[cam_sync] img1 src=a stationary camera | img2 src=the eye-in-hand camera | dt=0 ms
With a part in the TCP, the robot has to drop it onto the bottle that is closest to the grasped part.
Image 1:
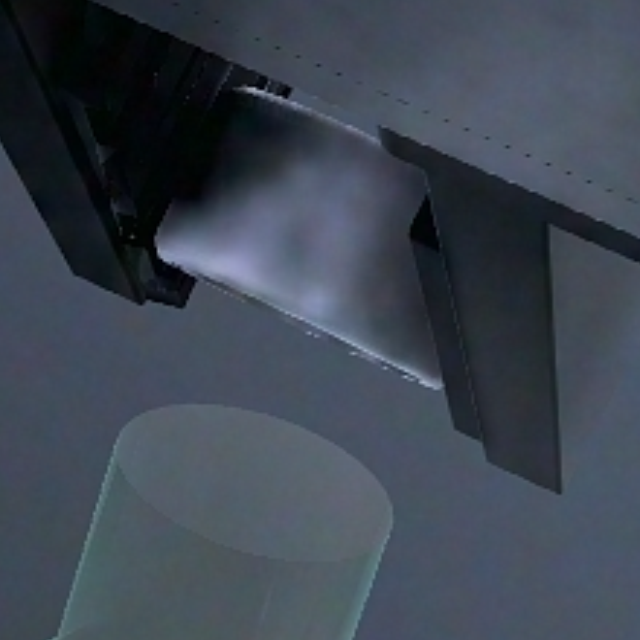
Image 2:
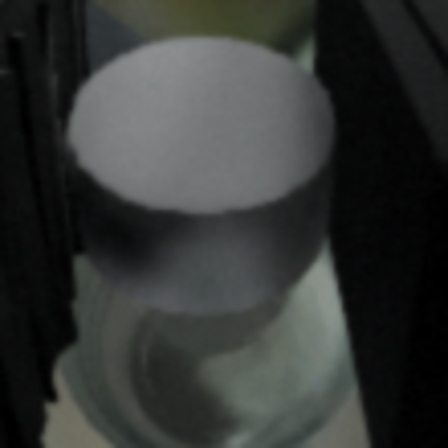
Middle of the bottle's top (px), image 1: (255, 480)
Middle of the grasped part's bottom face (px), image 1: (297, 323)
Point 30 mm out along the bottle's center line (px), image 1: (367, 134)
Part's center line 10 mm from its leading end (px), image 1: (356, 201)
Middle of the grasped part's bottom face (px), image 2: (203, 219)
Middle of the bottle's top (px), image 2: (211, 249)
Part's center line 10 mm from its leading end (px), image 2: (201, 144)
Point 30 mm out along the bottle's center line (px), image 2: (208, 173)
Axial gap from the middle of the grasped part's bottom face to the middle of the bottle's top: 13.7 mm
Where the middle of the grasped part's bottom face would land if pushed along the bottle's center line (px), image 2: (205, 247)
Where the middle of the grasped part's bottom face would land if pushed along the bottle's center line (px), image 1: (248, 475)
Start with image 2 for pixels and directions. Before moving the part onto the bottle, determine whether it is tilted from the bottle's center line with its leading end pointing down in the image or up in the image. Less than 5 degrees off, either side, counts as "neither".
Down
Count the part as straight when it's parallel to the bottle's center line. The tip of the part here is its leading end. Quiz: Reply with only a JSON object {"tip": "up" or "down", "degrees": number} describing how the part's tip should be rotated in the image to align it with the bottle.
{"tip": "up", "degrees": 29}
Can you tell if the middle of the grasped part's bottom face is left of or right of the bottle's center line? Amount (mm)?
0.7 mm left
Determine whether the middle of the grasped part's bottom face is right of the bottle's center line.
No
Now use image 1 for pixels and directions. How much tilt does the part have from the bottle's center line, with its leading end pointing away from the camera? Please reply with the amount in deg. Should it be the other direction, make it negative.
-28
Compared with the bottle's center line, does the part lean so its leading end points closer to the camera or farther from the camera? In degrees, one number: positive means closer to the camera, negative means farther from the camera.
28
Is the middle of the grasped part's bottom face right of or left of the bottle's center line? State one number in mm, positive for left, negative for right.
0.6
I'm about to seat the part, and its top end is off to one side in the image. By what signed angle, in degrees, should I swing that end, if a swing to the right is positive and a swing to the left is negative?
-8°
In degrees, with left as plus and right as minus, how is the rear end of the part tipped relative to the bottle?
-8°
